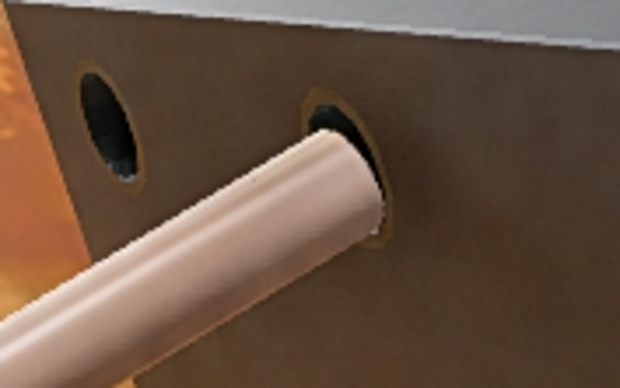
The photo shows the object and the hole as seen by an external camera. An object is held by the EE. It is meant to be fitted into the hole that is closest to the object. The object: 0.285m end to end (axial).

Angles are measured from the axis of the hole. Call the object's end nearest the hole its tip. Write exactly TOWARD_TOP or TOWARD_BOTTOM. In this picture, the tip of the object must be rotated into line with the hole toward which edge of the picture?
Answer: TOWARD_BOTTOM
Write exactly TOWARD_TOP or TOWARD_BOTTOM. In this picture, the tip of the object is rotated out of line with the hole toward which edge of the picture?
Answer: TOWARD_TOP
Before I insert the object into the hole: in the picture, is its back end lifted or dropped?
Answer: Dropped
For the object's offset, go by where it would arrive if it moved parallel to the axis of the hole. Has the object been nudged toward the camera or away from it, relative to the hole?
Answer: Toward it
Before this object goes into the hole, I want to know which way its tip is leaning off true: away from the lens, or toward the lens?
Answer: Toward the lens
